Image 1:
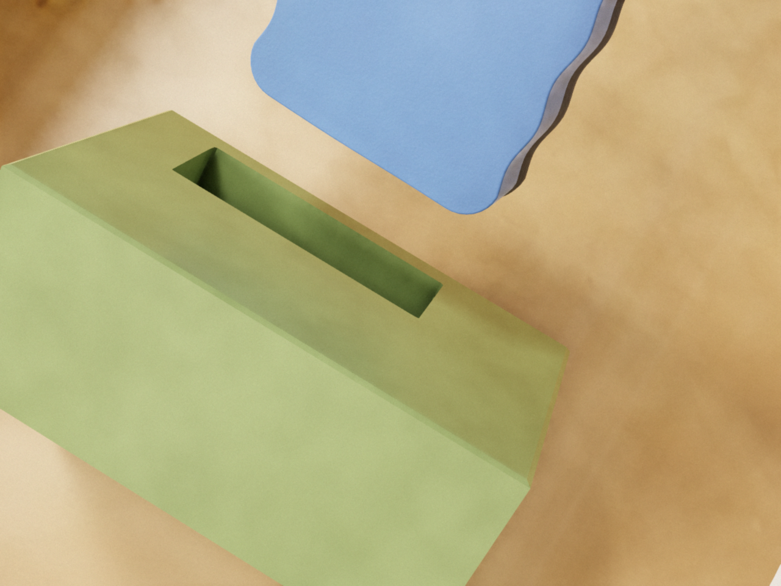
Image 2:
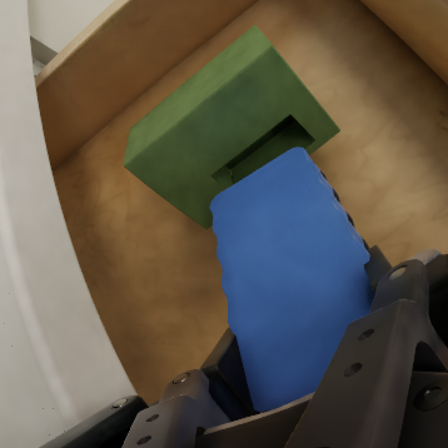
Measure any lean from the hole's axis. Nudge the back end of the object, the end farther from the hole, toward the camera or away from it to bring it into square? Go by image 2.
Away from it
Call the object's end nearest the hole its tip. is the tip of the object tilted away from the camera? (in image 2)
yes
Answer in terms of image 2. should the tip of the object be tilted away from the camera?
no
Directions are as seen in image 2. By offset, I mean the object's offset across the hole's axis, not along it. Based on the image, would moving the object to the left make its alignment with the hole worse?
Yes
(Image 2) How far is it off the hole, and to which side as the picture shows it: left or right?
4 mm to the left
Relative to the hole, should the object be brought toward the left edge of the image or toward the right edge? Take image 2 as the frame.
It should be brought toward the right edge.
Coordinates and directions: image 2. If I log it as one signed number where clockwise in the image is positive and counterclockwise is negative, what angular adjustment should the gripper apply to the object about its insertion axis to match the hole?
-6°
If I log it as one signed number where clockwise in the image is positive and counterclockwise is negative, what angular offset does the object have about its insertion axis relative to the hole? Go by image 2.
6°
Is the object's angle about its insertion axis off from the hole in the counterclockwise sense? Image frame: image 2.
No.
